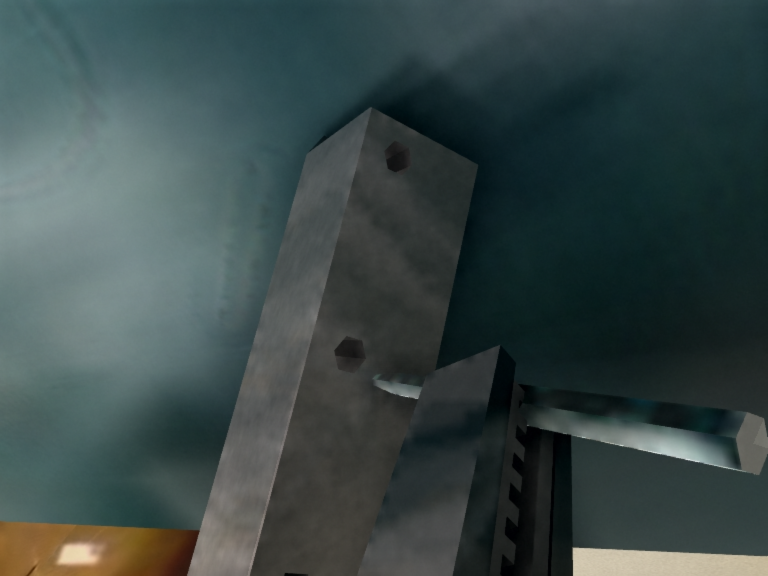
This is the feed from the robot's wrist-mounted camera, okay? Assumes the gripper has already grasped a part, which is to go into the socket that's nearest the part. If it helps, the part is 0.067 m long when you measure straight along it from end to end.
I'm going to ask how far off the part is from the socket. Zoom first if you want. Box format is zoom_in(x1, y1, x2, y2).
zoom_in(280, 330, 410, 460)
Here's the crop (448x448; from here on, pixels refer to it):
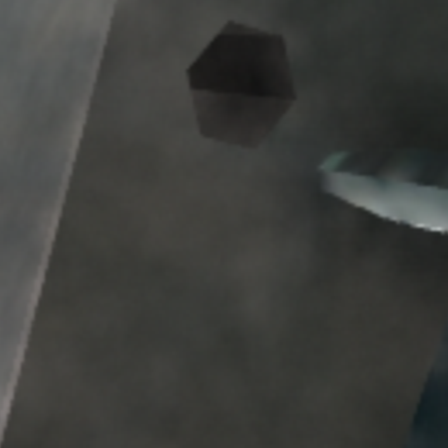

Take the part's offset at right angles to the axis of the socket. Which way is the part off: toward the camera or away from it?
Away from the camera, 5.8 mm.

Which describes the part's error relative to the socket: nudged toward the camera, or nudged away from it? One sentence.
It's nudged away from the camera.

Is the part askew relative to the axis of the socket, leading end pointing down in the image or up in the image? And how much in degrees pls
0 deg

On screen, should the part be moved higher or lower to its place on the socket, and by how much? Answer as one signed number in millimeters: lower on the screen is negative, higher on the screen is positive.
+4.2 mm

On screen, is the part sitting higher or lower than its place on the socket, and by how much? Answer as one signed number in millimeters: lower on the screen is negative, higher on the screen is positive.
-4.2 mm
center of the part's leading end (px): (335, 174)
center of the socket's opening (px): (242, 85)
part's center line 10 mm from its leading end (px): (430, 189)
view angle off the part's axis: 30 deg
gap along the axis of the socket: 1.6 mm
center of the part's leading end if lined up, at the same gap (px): (255, 86)
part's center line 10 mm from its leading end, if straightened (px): (430, 189)
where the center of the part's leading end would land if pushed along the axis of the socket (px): (321, 171)
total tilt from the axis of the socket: 0 deg
